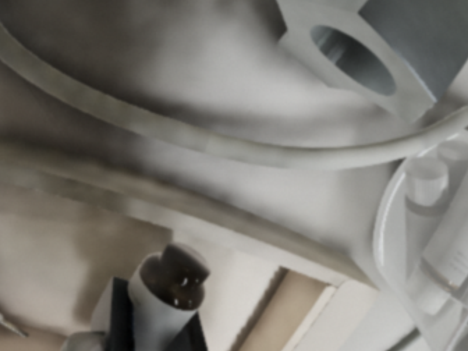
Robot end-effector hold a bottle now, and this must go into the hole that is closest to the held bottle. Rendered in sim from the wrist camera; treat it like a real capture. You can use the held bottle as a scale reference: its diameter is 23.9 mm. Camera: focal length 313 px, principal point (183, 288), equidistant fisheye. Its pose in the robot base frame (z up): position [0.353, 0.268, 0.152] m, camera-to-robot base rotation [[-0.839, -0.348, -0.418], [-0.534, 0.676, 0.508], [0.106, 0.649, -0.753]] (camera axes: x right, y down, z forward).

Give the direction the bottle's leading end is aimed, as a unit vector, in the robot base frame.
[0.01, -1.00, -0.03]
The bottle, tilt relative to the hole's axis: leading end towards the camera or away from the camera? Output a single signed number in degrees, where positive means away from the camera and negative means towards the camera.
1
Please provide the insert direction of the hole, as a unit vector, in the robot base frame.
[0.00, -1.00, 0.00]
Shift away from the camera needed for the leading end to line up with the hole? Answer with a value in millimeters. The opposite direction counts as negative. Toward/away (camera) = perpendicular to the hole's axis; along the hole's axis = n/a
-5.8
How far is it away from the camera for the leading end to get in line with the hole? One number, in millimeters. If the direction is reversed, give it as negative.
-5.8
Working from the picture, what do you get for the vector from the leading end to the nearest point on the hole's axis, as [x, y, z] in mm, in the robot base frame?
[0.7, 0.0, 6.1]
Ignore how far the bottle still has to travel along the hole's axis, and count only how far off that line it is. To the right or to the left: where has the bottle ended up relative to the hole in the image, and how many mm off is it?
To the left, 2.1 mm
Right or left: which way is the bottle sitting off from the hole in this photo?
left
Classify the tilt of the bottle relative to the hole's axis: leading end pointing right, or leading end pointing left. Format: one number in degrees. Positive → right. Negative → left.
-1
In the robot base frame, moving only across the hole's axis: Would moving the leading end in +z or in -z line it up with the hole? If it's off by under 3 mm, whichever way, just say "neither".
+z
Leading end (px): (189, 258)
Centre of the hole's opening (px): (352, 60)
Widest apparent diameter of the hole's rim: 107 px
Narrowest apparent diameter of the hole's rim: 34 px
